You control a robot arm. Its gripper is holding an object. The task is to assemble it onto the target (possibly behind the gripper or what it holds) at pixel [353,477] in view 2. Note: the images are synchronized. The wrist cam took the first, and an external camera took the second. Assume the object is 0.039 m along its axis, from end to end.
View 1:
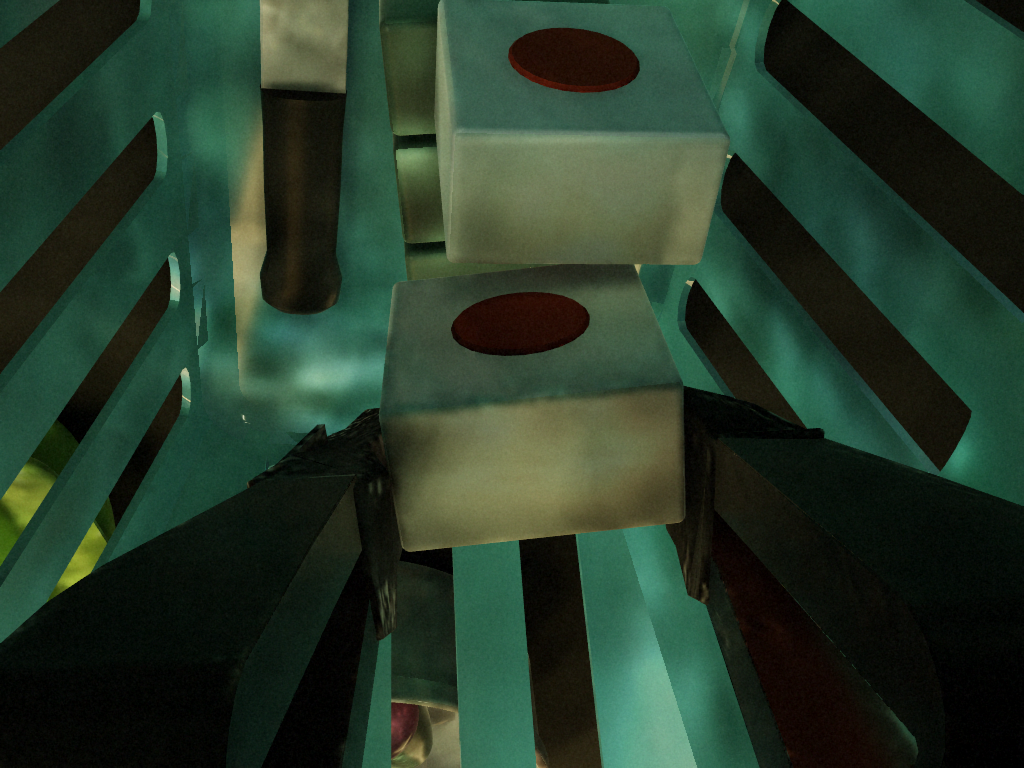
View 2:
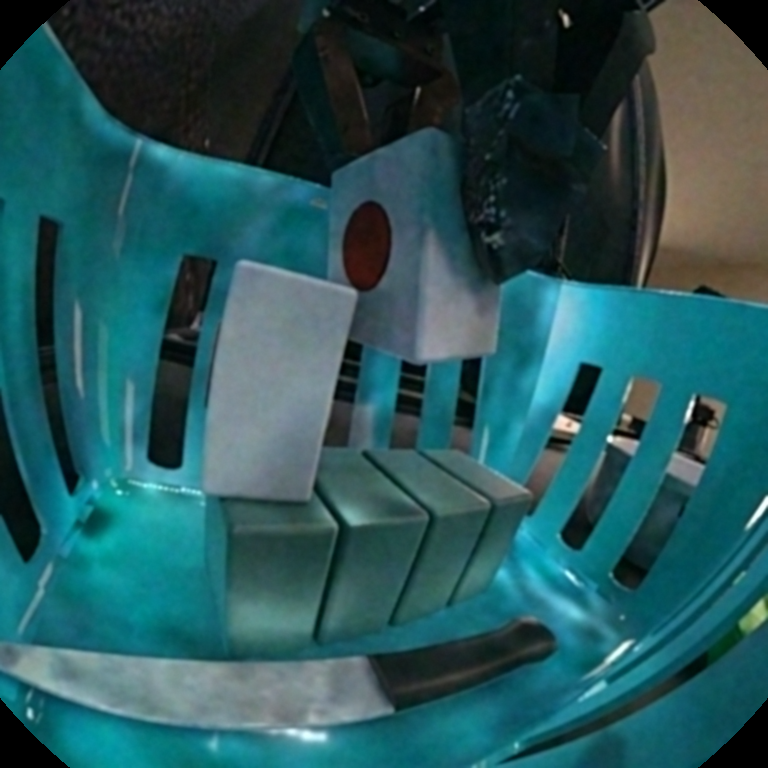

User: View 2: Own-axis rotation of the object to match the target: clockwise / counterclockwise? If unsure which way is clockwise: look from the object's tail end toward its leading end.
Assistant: Clockwise

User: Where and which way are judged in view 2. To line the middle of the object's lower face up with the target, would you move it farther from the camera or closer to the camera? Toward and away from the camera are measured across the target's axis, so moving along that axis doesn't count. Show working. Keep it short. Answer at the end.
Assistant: View 2: leading end at (402,341), target at (353,477)
View 1: leading end at (518,329), target at (503,192)
Let g be the gap along the axis, d the offset away from view 2's camera, and s the offset to the right in view 2
s ≈ 3.1 mm
In view 2 it looks 29.9 mm out along the axis: 0.91 g + 0.42 d - 0.01 s = 29.9
In view 1 it looks -1.1 mm across the axis (right is positive): 0.76 d - 0.65 s = -1.1
Solving: g = 32.3 mm, d = 1.2 mm
Answer: Closer

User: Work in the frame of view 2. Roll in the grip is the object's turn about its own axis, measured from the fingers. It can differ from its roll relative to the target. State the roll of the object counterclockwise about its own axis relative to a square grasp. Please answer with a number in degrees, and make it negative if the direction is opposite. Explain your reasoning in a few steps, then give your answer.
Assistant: Across its leading end, its midline runs from (361,345) to (437,339)
Square in the fingers, that would run from (360,345) to (438,339)
So it's rolled about 2° counterclockwise
Answer: 2

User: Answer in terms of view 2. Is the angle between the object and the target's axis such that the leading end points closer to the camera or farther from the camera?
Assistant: Farther

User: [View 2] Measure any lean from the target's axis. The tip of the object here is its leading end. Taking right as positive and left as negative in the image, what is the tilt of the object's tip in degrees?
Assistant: 11°

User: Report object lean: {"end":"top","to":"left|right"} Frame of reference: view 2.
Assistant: {"end":"top","to":"left"}
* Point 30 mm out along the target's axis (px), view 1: (521,302)
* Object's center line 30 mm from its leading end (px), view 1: (532,432)
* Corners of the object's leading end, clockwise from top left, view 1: (391,279), (632,254), (637,377), (410,401)
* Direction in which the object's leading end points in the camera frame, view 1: [-0.06, -0.47, 0.88]
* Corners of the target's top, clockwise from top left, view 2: (289,443), (355,446), (433,514), (349,525)
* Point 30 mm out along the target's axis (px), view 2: (385,349)
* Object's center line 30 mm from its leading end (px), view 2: (409,202)
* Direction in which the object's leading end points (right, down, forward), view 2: [-0.04, 0.95, 0.31]
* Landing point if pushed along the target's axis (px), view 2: (366,478)
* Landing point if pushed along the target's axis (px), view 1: (499,208)
